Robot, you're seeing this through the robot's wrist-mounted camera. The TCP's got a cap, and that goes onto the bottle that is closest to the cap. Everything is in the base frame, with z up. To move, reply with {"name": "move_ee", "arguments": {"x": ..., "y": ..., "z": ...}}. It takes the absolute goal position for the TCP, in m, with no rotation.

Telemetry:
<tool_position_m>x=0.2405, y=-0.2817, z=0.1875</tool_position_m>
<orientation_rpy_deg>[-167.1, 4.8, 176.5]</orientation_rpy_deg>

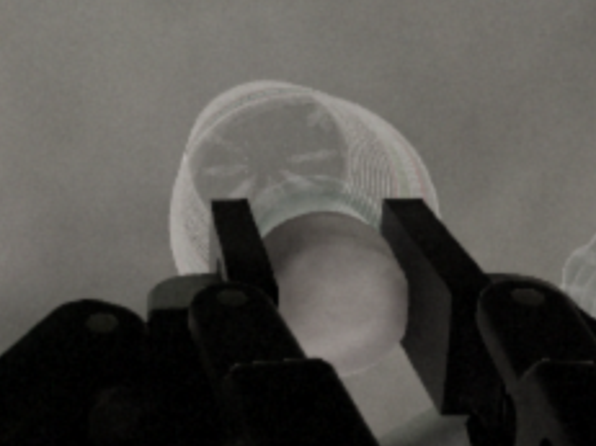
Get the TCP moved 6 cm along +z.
{"name": "move_ee", "arguments": {"x": 0.2405, "y": -0.2817, "z": 0.2475}}
